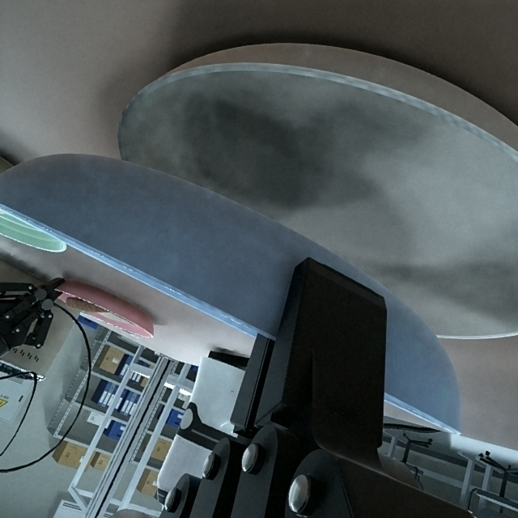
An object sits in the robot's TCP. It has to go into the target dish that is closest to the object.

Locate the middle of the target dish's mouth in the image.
(324, 244)
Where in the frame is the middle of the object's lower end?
(250, 254)
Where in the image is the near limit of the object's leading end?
(247, 202)
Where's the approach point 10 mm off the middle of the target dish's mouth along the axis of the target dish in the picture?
(317, 263)
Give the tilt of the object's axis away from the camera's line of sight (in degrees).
81
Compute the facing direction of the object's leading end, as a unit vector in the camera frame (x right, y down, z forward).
[0.44, -0.88, 0.16]
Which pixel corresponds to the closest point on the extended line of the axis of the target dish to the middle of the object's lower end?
(310, 280)
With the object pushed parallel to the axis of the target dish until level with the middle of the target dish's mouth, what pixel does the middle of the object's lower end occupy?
(266, 218)
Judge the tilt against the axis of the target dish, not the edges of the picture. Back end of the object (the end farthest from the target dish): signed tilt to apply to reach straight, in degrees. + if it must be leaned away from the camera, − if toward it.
-10°
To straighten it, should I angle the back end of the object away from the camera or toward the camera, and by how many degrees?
Toward the camera, 10 degrees
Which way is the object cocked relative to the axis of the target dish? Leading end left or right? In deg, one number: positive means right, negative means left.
3
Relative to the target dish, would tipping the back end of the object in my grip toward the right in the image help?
Yes
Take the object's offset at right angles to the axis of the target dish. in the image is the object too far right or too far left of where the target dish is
too far left
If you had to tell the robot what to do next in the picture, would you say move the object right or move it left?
I'd say move it right.
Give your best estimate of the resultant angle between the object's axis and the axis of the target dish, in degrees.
11
